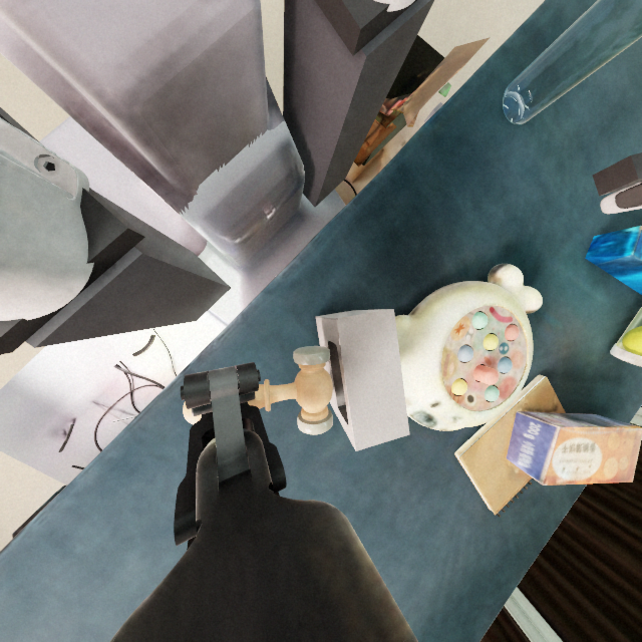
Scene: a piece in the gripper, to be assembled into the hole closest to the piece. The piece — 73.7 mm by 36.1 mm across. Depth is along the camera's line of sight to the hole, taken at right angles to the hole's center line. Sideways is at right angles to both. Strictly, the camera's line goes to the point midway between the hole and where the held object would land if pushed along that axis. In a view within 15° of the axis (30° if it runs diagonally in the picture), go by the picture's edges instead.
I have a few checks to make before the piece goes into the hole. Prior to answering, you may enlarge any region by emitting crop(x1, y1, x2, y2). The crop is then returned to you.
crop(160, 240, 390, 470)
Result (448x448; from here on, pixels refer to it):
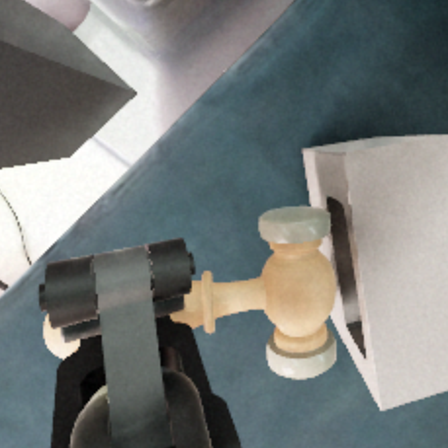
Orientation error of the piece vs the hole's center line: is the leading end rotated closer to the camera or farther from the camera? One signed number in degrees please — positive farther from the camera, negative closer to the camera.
6
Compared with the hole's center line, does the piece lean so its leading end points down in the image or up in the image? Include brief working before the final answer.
Leading end at [334, 280]
50 mm back along its center line: [230, 297]
If it were straight, that would be at [231, 304]
The difference has a component of 7.3 px up in the image
At about 2.28 px/mm, that's 7.3 / 2.28 = 3.2 mm
Its rear end leans asin(3.2 / 50) = 4° that way, so its leading end points down in the image
So: down
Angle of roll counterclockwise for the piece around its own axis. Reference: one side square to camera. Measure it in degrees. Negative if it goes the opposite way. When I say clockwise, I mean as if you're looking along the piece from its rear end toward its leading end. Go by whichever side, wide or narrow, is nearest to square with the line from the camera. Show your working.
Across its leading end, its midline runs from [330, 212] to [337, 347]
Square to the camera, that would run from [322, 212] to [346, 357]
So it's rolled about 23° clockwise
So: -23
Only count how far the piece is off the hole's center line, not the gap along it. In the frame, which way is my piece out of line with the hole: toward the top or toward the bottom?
bottom
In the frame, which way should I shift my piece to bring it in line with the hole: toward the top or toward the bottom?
top
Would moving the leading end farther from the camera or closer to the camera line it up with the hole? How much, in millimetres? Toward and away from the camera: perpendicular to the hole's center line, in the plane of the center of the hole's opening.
Unclear from this view: somewhere between 18.0 mm closer and 2.0 mm farther. A closer look or another angle would help.
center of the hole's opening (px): [344, 272]
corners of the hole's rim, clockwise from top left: [324, 192], [344, 204], [368, 366], [345, 326]
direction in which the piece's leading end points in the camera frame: [0.96, -0.07, 0.27]
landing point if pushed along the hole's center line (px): [345, 278]
